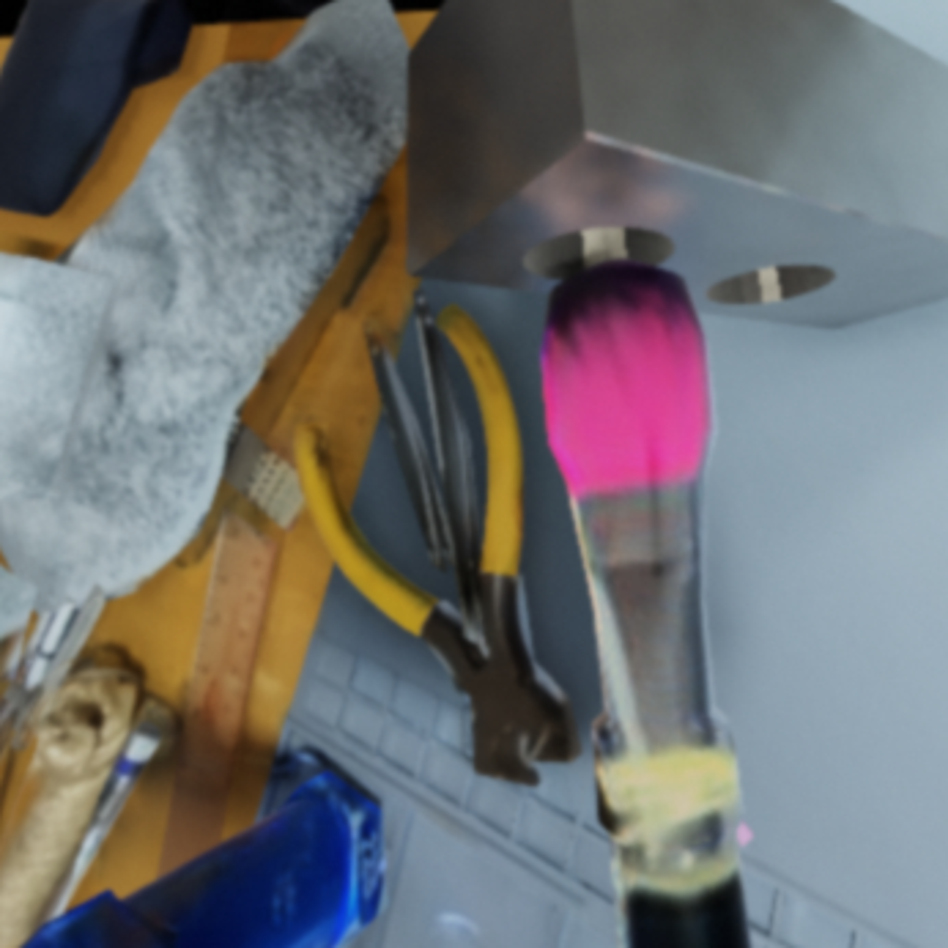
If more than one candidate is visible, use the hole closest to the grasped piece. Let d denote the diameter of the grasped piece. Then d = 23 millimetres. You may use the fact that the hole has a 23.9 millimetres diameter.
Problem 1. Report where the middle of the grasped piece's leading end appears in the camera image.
[614, 268]
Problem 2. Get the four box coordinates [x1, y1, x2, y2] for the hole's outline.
[523, 227, 674, 281]
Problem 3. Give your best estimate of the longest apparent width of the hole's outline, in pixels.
152 px
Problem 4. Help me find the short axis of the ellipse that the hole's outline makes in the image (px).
52 px
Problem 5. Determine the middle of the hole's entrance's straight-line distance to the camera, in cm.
10.6 cm
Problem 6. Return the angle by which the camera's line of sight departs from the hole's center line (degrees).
70 degrees
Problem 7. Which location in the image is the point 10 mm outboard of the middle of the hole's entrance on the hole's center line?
[605, 318]
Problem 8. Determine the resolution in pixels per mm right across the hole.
6.3
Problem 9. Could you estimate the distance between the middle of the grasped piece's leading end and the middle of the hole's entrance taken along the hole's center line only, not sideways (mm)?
4 mm
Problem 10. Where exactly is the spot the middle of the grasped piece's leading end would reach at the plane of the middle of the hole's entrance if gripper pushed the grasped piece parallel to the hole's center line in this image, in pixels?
[611, 240]
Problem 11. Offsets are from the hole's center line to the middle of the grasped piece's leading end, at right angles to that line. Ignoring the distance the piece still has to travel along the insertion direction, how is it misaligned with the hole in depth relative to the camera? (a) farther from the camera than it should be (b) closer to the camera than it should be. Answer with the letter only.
b
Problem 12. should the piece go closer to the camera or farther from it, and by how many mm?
farther from the camera, 7 mm
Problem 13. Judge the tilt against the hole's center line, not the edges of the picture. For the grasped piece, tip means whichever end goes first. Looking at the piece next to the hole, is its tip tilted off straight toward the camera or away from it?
Its tip is tilted off away from the camera.
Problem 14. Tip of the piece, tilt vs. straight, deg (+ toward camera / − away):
-2°
